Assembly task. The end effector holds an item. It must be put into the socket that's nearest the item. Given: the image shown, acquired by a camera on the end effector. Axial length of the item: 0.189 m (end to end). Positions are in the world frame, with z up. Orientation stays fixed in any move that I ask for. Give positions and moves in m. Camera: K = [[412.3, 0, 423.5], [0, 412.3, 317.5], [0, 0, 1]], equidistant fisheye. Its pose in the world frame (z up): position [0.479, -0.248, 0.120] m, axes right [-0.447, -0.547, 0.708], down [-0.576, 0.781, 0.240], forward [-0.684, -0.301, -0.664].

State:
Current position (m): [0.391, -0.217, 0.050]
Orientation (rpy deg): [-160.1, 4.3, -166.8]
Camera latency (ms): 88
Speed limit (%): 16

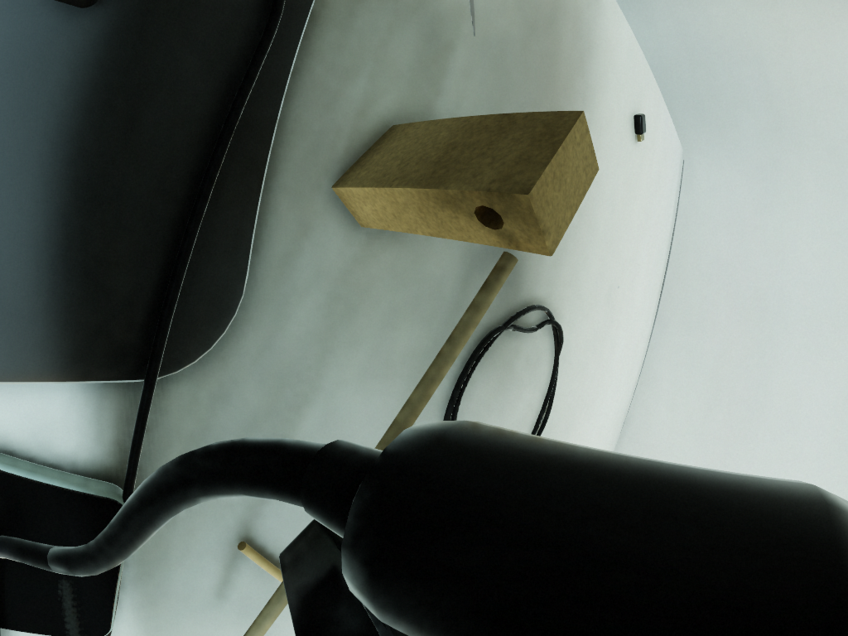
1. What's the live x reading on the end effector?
0.391 m
